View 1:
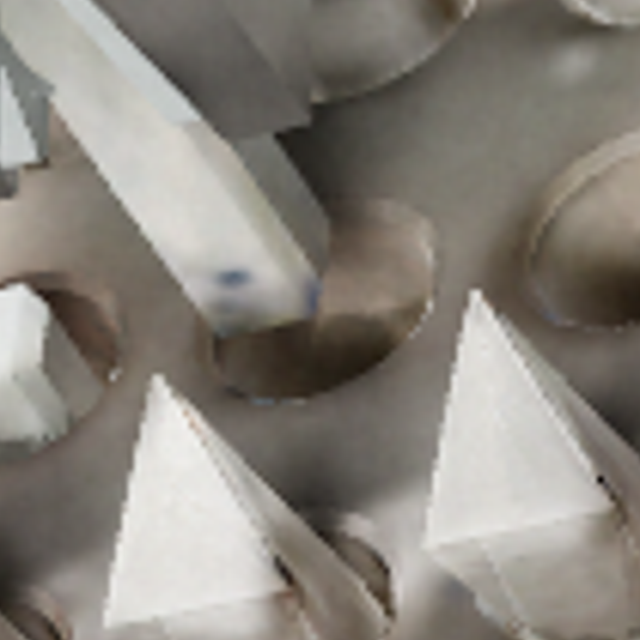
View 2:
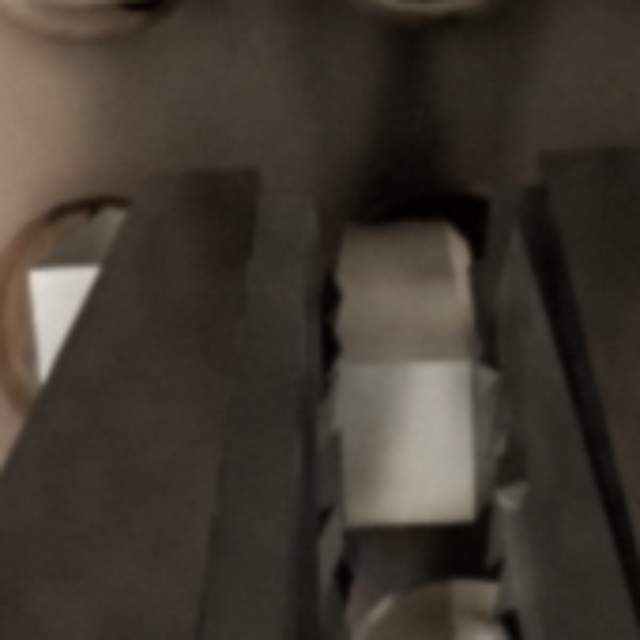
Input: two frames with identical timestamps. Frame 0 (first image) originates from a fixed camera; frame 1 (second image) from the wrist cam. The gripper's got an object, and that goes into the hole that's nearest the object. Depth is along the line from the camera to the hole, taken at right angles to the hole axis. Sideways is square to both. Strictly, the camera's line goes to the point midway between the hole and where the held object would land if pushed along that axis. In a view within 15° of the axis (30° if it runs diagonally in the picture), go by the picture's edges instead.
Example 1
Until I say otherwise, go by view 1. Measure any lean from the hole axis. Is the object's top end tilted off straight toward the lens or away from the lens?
Toward the lens, 2 degrees.
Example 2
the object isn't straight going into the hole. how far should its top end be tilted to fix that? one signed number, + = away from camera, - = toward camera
+2°
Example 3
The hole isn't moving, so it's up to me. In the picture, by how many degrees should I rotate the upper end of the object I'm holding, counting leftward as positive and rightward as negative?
-2°
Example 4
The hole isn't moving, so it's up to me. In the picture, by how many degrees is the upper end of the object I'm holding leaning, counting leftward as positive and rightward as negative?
2°
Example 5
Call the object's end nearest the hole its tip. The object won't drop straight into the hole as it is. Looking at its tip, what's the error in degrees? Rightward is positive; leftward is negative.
+2°
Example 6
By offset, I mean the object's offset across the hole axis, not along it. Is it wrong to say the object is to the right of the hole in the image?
Yes
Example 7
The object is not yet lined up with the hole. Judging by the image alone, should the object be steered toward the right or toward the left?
Toward the right
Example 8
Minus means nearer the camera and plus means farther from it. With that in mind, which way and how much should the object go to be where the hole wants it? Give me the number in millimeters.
-2 mm
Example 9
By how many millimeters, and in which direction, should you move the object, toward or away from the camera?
2 mm toward the camera
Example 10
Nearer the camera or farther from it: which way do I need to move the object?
Nearer the camera.
